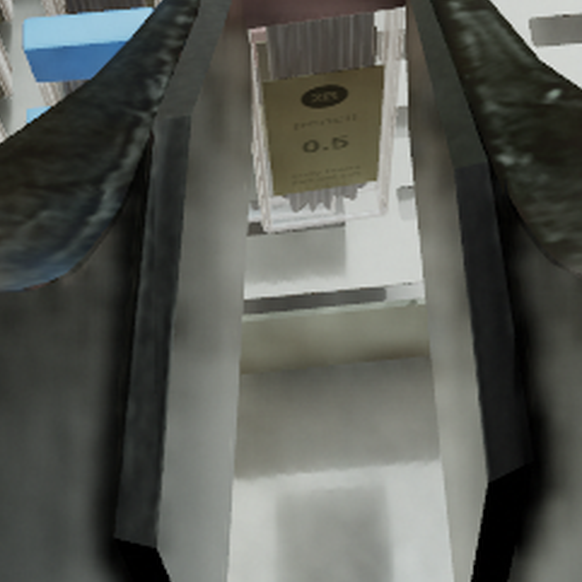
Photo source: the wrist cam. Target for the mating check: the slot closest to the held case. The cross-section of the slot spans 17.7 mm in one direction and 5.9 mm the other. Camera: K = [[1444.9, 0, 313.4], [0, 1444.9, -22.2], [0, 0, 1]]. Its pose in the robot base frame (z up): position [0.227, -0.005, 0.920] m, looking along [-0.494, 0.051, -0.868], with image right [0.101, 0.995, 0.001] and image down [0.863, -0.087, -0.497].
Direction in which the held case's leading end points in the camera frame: [0.01, 0.49, 0.87]
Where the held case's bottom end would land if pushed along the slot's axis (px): (322, 252)
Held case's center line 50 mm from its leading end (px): (320, 53)
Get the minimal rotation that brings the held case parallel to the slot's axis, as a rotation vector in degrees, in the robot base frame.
[-1, 0, 0]
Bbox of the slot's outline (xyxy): [232, 193, 345, 236]
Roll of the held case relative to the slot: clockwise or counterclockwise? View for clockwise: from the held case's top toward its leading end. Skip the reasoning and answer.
Counterclockwise
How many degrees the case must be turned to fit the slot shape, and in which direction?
2.9° clockwise
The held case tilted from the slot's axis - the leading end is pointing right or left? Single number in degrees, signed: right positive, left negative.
0.9
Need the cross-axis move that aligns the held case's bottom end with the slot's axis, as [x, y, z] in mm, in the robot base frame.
[-6.7, -4.6, 0.0]
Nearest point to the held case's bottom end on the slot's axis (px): (287, 168)
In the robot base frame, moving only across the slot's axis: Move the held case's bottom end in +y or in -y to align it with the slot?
-y
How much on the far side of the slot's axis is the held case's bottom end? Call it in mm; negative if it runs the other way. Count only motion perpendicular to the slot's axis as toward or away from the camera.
-6.3
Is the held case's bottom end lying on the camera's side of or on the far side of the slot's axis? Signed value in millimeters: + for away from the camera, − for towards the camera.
-6.3
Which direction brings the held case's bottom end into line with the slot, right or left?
Left
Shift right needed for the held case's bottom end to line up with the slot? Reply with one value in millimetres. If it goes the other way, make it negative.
-5.2
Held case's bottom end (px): (323, 208)
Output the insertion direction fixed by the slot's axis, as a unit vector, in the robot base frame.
[0.00, 0.00, -1.00]
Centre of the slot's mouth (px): (289, 214)
